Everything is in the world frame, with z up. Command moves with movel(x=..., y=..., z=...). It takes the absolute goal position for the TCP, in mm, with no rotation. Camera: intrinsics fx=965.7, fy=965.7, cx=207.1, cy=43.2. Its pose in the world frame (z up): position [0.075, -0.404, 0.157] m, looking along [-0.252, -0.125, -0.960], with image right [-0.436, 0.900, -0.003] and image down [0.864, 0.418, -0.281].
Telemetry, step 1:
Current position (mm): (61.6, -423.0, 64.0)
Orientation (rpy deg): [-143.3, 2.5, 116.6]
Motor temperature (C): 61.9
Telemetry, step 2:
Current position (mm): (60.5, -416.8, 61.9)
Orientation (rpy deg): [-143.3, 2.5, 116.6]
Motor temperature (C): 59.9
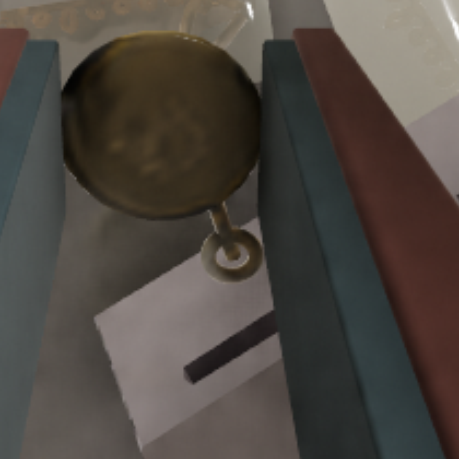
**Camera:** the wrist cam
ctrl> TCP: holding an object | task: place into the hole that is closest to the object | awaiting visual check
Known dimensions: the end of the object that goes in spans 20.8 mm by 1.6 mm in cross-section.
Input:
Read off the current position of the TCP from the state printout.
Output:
(60.5, -416.8, 61.9)

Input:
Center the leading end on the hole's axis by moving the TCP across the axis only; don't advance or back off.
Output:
movel(x=59.2, y=-417.8, z=59.5)

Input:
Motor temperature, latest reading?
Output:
59.9 C
